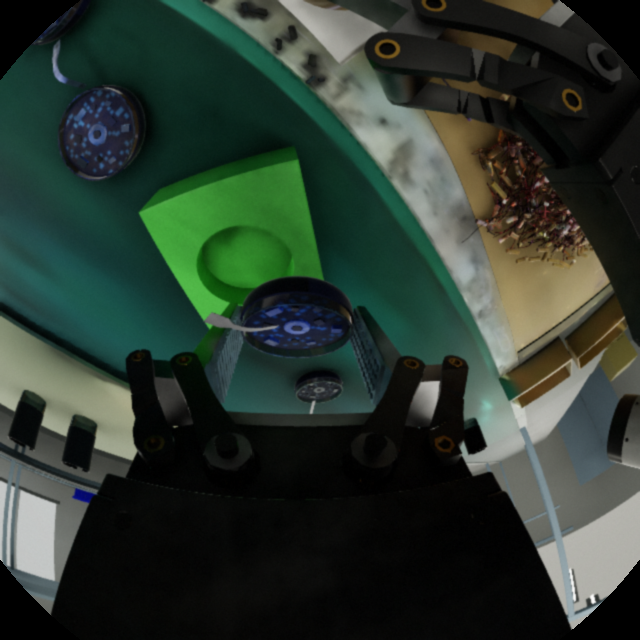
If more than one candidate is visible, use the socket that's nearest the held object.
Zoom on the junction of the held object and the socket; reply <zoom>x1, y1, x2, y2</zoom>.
<zoom>130, 100, 490, 460</zoom>
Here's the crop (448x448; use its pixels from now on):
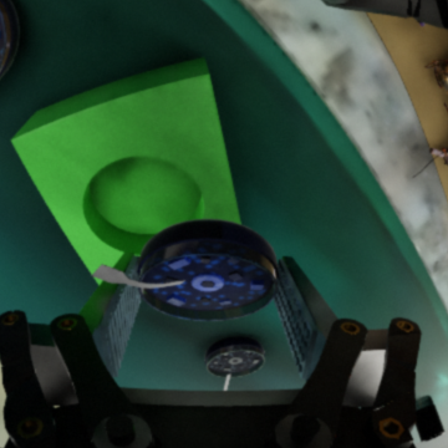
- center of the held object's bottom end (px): [208, 256]
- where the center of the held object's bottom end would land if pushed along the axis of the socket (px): [203, 215]
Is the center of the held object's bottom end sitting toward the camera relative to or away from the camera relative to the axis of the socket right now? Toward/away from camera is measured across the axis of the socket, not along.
away
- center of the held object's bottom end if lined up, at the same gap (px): [138, 251]
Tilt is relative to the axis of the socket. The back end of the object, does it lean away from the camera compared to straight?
Yes
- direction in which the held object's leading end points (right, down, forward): [-0.03, -0.85, 0.52]
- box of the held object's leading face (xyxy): [147, 215, 269, 286]
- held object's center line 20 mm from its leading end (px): [207, 292]
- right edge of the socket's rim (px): [204, 210]
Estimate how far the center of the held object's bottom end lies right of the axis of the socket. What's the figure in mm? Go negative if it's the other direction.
34
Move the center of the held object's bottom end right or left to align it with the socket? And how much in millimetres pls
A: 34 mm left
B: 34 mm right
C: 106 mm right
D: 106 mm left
A
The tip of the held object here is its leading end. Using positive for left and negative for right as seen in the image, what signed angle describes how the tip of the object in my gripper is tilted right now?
-4°
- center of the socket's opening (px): [142, 210]
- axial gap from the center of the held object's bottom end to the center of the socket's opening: 32 mm
